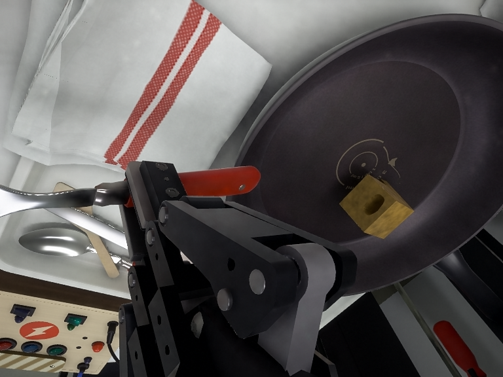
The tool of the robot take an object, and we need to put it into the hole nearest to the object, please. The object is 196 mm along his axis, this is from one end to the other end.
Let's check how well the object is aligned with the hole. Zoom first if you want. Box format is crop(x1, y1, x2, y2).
crop(160, 60, 460, 360)
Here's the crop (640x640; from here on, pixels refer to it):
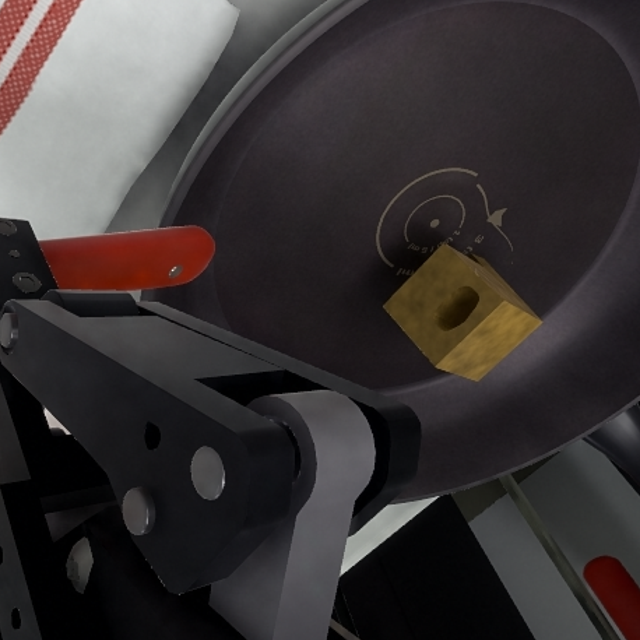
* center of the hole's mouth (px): (456, 308)
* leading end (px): (206, 253)
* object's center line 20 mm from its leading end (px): (159, 258)
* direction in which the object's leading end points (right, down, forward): [0.69, -0.10, 0.72]
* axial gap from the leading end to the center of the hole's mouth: 151.6 mm
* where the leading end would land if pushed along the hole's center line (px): (437, 343)

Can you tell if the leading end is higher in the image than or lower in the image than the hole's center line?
lower

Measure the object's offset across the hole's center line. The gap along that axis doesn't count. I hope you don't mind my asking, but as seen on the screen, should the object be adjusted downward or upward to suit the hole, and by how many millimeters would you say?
Upward, 17.7 mm

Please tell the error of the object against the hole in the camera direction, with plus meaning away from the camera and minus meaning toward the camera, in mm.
+1.3 mm

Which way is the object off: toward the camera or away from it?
Away from the camera, 1.3 mm.

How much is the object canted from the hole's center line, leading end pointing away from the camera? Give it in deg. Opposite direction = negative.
10
